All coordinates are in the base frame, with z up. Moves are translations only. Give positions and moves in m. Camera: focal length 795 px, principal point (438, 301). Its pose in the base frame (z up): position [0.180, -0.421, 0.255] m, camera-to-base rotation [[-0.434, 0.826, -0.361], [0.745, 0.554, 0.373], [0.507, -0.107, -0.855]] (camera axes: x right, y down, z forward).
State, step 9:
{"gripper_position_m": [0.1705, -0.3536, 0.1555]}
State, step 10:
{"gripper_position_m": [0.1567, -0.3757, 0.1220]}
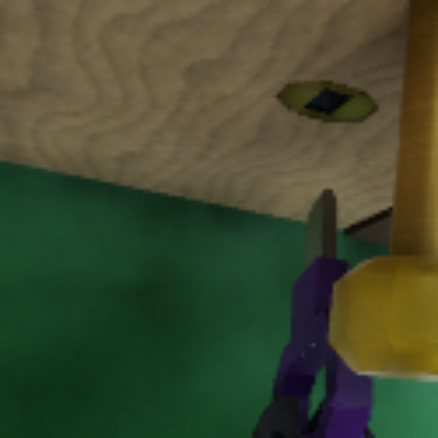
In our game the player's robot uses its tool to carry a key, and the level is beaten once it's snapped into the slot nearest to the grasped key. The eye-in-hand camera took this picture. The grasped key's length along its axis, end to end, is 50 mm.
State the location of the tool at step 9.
[0.1705, -0.3536, 0.1555]
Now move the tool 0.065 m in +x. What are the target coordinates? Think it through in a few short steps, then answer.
Now at [0.1567, -0.3757, 0.1220]
Move by [0.0650, 0.0000, 0.0000]
x: 0.1567 + 0.0650 = 0.2217
y: -0.3757 + 0.0000 = -0.3757
z: 0.1220 + 0.0000 = 0.1220
Answer: [0.2217, -0.3757, 0.1220]
